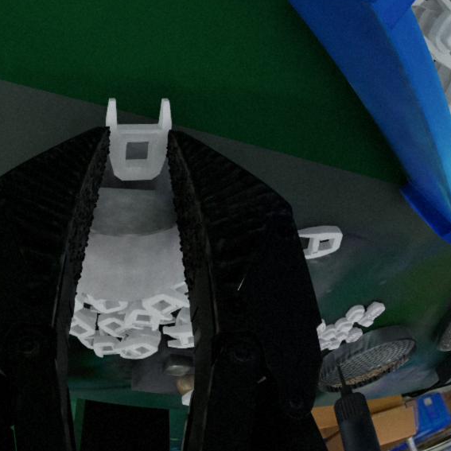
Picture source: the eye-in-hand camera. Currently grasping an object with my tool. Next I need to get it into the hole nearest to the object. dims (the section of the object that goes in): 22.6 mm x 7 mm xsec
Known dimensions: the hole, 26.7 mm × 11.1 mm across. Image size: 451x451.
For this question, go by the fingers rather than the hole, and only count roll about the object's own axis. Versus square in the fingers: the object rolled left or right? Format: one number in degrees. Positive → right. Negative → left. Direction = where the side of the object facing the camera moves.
9
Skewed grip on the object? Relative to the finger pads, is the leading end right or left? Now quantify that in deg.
1° right
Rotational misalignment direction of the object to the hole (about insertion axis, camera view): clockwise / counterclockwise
counterclockwise
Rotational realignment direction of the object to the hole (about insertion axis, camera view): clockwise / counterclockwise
clockwise
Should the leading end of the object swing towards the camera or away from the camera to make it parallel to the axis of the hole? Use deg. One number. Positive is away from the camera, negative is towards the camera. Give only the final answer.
7
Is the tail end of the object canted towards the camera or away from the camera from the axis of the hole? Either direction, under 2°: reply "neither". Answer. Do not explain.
Away
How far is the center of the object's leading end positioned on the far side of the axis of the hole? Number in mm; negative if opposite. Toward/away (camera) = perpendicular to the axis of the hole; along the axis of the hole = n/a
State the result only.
-0.2
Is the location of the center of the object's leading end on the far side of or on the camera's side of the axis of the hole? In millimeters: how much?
0.2 mm to the camera's side
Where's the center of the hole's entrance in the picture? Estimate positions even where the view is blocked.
[123, 179]
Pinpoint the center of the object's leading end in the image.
[135, 176]
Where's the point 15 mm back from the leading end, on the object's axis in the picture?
[137, 140]
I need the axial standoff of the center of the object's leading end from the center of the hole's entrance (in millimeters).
2.0
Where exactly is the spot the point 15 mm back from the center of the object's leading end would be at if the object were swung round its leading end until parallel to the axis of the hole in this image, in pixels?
[138, 142]
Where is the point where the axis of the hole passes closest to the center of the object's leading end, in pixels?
[123, 175]
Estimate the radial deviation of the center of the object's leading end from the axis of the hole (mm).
4.5
